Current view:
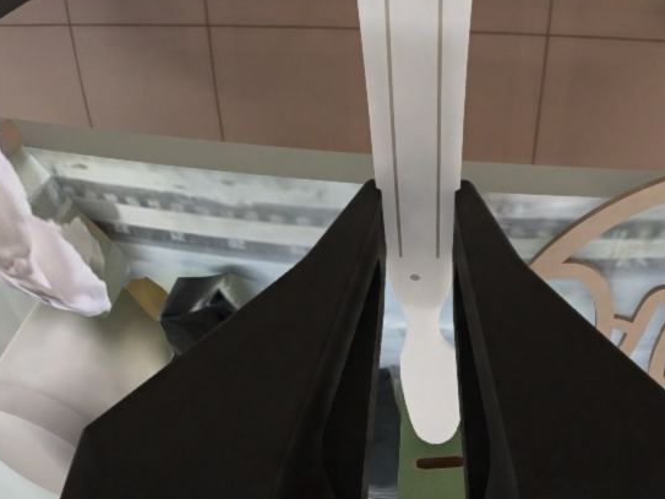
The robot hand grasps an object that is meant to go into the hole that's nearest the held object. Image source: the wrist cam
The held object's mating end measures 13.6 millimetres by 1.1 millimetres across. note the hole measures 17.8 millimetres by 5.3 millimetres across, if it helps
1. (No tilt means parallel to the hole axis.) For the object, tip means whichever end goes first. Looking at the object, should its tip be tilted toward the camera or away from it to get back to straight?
toward

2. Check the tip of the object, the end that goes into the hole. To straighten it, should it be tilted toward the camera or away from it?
Toward the camera

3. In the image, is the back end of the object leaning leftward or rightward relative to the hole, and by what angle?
Rightward, 3.5°
